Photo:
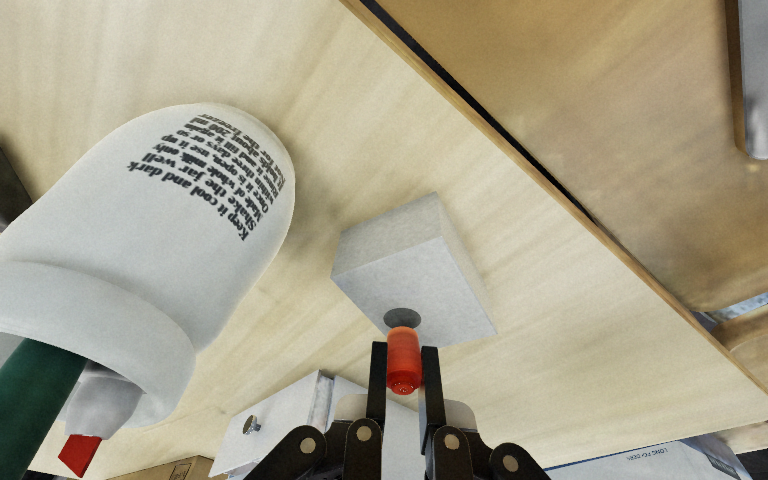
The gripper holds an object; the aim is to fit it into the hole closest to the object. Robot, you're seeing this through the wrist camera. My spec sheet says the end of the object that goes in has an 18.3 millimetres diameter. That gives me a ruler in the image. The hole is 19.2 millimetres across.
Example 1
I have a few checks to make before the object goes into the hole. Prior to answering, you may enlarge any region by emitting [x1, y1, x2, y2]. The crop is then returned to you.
[330, 290, 450, 410]
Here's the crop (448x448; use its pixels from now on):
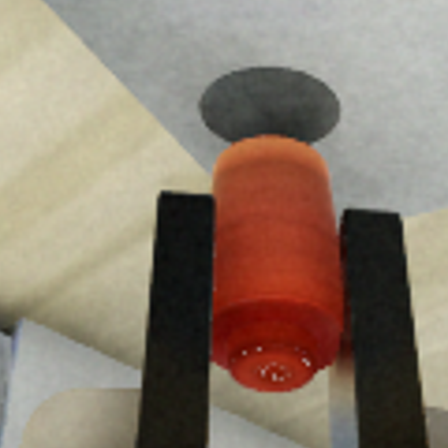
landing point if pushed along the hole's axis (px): (271, 135)
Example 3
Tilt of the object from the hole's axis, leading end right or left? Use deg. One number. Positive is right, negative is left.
-1
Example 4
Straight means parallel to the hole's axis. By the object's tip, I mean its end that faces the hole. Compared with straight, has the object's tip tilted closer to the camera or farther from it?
Farther from the camera.
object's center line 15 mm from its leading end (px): (271, 271)
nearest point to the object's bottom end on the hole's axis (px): (269, 146)
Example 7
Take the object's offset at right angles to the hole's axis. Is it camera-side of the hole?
No.
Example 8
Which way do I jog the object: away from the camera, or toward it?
toward
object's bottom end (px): (270, 171)
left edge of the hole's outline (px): (198, 108)
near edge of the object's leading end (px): (271, 133)
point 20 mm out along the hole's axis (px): (267, 246)
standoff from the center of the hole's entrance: 5.6 mm
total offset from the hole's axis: 5.9 mm
